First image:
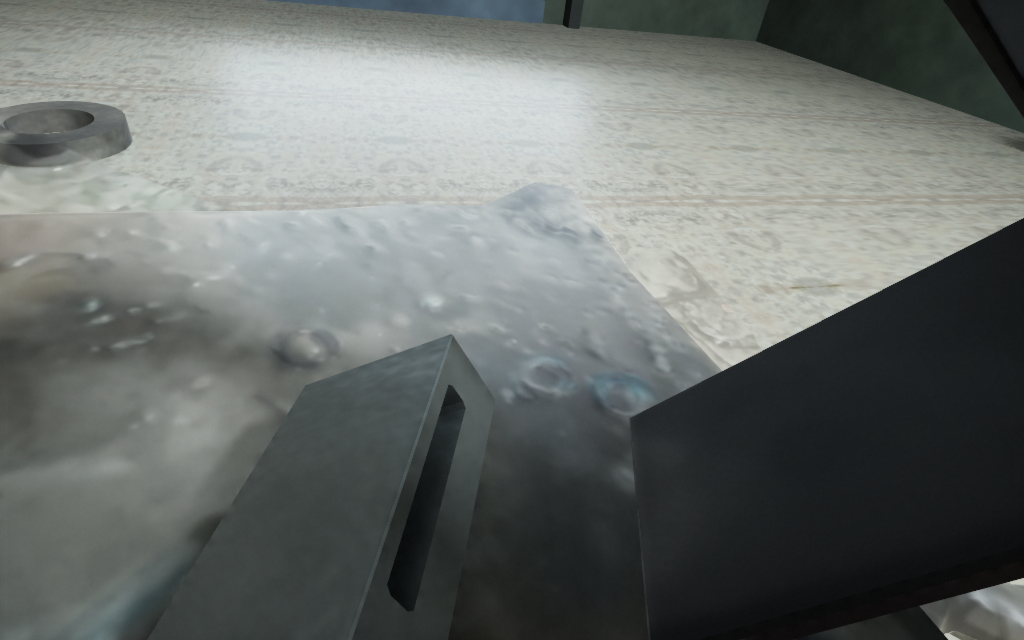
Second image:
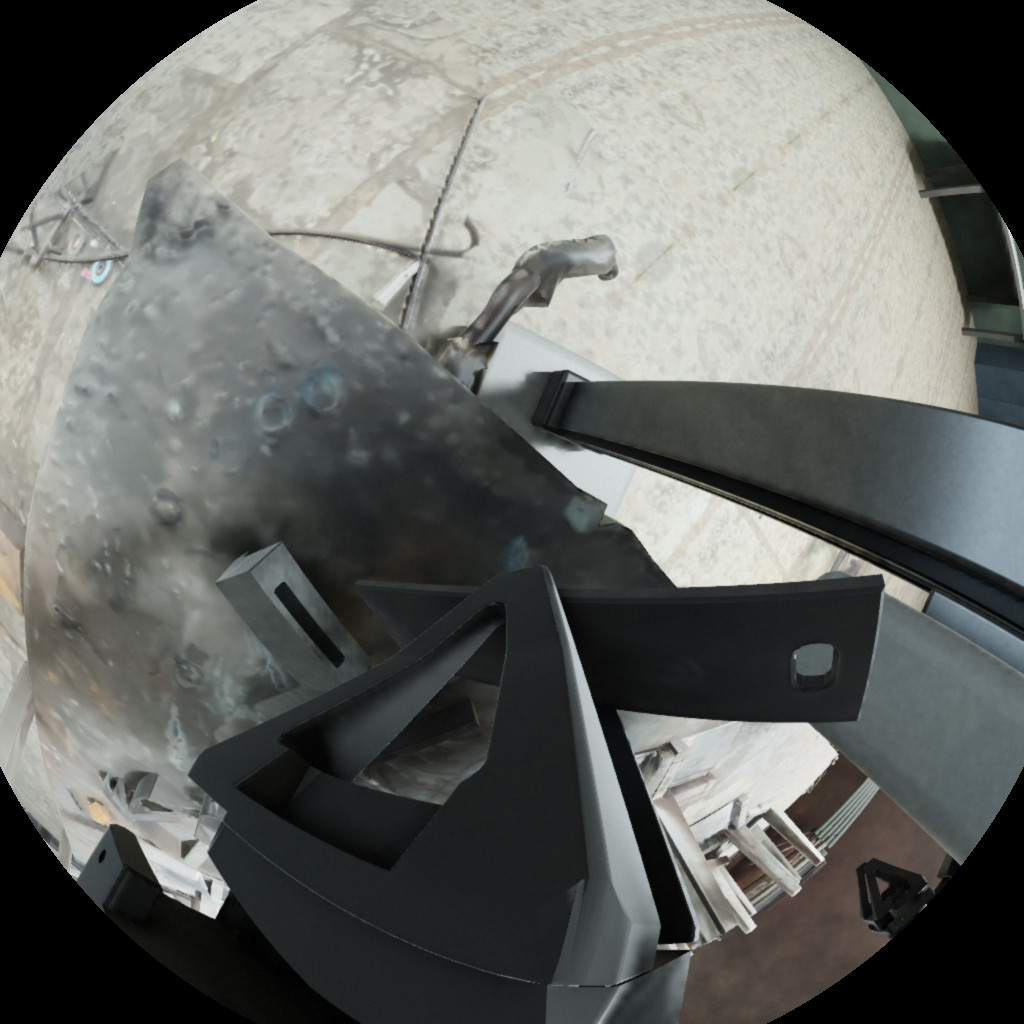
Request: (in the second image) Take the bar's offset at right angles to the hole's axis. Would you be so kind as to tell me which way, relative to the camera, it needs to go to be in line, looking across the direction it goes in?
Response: Toward the camera
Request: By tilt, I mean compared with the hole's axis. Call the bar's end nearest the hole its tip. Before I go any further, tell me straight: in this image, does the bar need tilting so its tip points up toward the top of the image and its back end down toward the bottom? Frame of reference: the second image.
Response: No
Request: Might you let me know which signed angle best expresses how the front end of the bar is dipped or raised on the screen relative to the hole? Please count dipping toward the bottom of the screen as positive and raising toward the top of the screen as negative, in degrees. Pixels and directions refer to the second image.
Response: -10°
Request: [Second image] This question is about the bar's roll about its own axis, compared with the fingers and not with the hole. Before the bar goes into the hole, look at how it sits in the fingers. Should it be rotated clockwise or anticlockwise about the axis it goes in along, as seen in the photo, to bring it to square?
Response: It should be rotated anticlockwise.
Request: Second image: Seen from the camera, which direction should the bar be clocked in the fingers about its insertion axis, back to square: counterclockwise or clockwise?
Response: counterclockwise
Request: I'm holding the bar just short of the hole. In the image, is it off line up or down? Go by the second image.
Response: down
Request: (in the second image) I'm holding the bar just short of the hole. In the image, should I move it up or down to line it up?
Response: up
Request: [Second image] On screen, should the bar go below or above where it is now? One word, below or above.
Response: above
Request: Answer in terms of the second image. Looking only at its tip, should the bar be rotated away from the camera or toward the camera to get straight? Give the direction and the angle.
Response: Toward the camera, 12°
